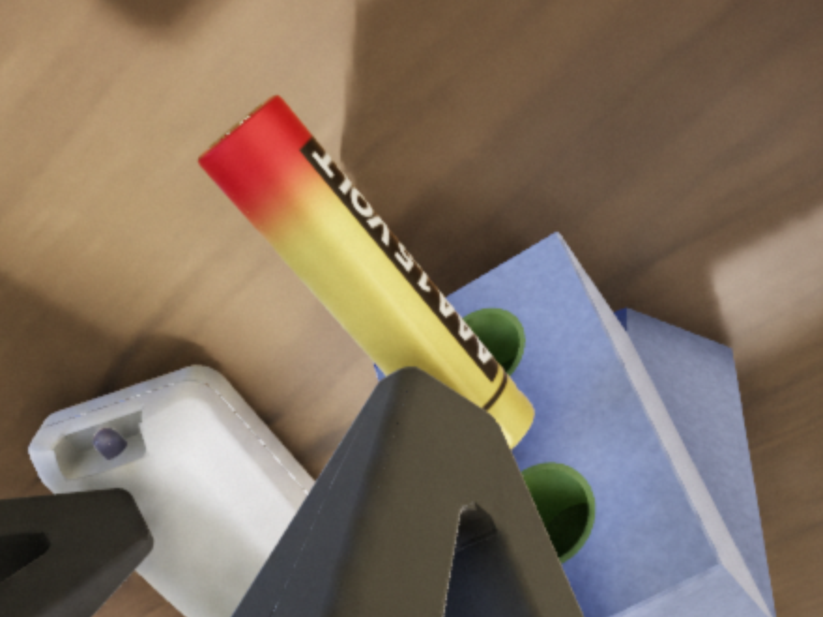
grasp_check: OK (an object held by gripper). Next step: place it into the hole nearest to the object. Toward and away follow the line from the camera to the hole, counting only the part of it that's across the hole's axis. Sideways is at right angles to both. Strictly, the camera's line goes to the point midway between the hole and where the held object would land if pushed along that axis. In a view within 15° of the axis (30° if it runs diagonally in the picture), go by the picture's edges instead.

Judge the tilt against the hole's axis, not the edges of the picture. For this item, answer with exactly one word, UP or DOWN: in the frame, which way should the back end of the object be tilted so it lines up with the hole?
DOWN

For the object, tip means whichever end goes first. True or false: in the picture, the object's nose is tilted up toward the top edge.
False

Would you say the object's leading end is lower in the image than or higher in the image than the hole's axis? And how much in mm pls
3.6 mm higher

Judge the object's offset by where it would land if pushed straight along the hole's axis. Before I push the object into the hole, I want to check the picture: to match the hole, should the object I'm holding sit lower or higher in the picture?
lower

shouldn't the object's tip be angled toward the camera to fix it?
no

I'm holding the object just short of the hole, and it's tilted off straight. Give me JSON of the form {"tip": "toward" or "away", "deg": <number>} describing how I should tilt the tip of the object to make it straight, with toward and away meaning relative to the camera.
{"tip": "away", "deg": 29}

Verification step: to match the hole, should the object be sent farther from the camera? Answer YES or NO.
NO
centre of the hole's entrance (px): (542, 514)
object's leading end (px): (503, 440)
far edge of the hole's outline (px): (511, 487)
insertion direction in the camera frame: [0.43, 0.43, 0.79]
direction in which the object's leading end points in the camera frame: [0.59, 0.71, 0.39]
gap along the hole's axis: 8.3 mm
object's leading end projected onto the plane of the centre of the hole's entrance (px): (532, 466)
